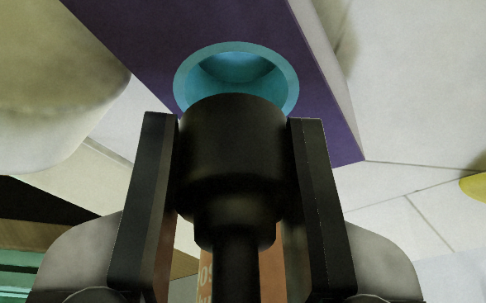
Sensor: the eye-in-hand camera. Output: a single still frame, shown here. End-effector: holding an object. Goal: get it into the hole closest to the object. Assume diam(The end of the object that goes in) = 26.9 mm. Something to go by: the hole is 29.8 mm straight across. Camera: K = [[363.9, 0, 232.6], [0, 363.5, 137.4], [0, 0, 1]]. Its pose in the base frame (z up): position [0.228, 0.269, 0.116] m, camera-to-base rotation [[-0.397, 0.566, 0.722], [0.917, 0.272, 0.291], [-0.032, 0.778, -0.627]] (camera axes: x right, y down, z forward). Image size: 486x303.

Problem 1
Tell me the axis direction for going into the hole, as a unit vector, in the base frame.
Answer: [0.00, 0.00, -1.00]

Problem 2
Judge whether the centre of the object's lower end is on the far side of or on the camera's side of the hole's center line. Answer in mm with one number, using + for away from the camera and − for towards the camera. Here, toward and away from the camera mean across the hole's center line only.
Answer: -4.3

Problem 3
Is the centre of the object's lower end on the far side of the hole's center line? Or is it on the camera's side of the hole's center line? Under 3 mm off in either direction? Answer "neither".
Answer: Camera's side

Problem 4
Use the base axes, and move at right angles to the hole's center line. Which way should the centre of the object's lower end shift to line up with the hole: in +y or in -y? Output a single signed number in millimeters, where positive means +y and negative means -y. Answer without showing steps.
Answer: 1.8

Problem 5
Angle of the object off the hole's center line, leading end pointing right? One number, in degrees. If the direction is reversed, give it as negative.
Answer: -1

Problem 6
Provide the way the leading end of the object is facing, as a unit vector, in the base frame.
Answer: [0.02, -0.01, -1.00]

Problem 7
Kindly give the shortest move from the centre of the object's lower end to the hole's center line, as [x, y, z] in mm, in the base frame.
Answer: [3.9, 1.8, 0.0]

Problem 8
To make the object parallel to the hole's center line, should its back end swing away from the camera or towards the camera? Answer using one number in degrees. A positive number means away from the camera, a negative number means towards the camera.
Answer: 1

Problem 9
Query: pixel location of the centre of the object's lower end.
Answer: [233, 130]

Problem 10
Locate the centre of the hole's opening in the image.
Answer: [235, 93]

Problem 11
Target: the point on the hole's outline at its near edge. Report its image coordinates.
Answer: [237, 51]

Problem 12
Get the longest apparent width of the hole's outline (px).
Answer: 105

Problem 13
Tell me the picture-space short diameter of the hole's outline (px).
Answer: 75

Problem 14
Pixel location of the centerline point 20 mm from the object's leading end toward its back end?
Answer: [232, 201]

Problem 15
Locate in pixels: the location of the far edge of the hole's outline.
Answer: [234, 127]

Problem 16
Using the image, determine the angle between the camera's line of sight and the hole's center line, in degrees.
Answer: 44

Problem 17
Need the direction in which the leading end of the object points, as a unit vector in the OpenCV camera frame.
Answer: [0.01, -0.77, 0.63]

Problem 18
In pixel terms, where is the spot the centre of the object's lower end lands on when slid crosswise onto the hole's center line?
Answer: [233, 140]

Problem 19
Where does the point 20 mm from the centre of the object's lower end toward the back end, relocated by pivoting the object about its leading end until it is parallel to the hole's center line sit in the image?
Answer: [230, 202]

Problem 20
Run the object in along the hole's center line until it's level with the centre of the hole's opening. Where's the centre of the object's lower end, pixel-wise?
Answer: [235, 82]
